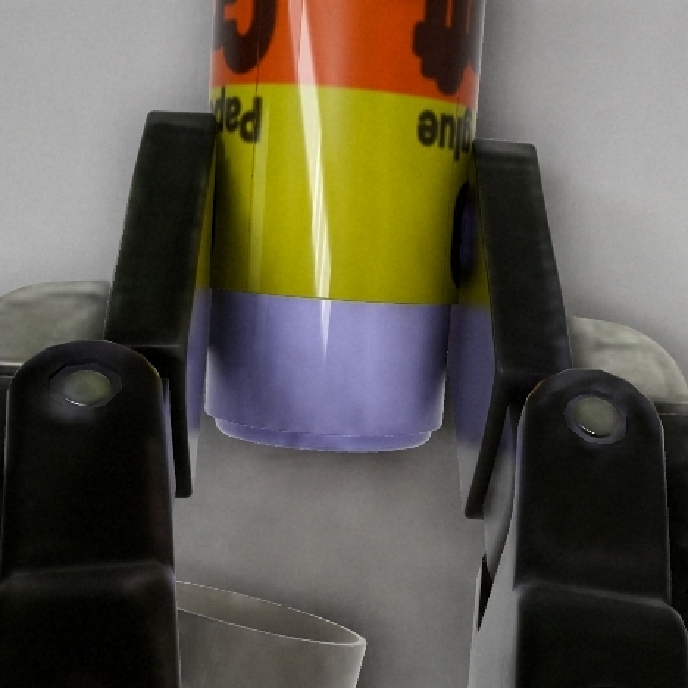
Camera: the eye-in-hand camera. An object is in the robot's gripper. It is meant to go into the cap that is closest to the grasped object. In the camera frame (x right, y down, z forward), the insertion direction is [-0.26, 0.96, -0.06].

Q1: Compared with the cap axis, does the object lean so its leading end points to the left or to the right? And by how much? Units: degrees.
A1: 12° right
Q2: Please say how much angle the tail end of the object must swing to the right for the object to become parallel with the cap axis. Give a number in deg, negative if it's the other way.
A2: 12
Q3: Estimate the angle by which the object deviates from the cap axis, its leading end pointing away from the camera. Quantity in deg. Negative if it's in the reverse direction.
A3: 10
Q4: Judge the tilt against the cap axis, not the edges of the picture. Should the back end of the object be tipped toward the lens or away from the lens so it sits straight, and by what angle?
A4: Away from the lens, 10°
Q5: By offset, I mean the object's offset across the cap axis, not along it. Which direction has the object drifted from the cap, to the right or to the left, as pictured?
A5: It has drifted to the right.
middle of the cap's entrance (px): [244, 609]
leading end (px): [323, 434]
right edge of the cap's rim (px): [359, 639]
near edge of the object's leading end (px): [324, 452]
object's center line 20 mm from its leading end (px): [334, 257]
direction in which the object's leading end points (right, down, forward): [-0.07, 0.99, 0.14]
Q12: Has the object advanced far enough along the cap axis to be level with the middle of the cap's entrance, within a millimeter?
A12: no
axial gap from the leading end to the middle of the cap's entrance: 21.6 mm
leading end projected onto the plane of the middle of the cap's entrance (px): [273, 618]
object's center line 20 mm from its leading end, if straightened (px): [369, 266]
